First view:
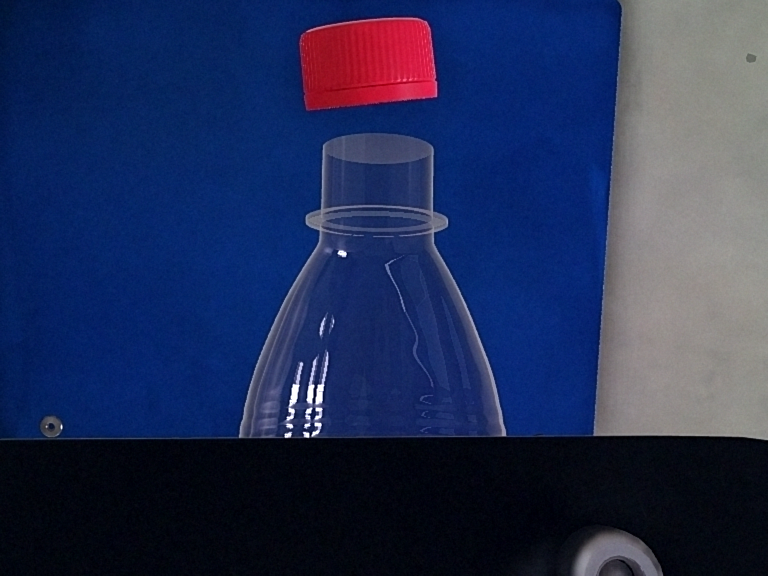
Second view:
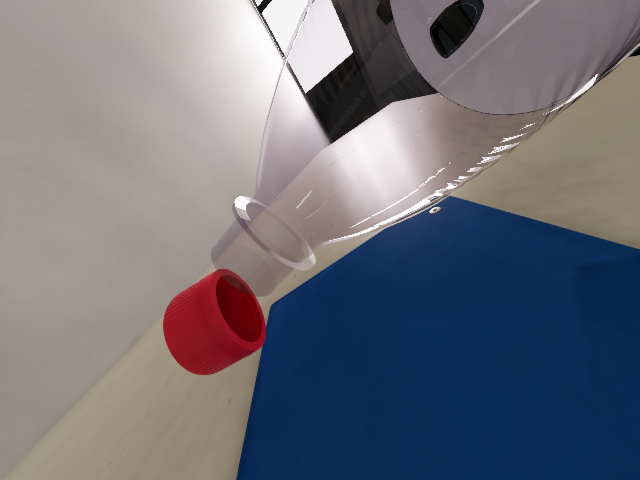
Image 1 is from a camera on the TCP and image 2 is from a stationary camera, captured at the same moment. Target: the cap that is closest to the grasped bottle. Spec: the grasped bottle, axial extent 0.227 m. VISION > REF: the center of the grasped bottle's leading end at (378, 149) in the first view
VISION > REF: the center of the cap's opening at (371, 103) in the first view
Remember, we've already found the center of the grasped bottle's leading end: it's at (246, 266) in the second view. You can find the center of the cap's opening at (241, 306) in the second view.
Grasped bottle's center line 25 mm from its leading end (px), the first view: (376, 258)
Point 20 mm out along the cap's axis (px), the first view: (380, 186)
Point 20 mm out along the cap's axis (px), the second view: (289, 278)
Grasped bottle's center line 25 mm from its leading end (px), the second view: (294, 213)
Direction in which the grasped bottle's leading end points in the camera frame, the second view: [-0.68, 0.70, 0.21]
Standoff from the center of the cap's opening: 10.4 mm
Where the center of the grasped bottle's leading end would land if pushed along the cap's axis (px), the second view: (220, 282)
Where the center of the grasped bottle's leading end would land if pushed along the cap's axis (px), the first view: (373, 102)
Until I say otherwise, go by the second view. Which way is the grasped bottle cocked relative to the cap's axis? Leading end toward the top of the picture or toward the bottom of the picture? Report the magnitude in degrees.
14.7 deg down
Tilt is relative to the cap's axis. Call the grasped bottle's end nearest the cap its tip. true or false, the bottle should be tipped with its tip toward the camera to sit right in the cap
true
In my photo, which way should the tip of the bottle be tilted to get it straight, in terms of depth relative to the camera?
Toward the camera
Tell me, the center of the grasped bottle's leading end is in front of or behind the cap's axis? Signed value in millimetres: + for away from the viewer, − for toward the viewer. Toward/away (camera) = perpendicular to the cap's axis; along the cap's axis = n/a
-4.2
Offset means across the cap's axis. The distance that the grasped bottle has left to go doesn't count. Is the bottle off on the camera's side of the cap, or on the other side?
the camera's side
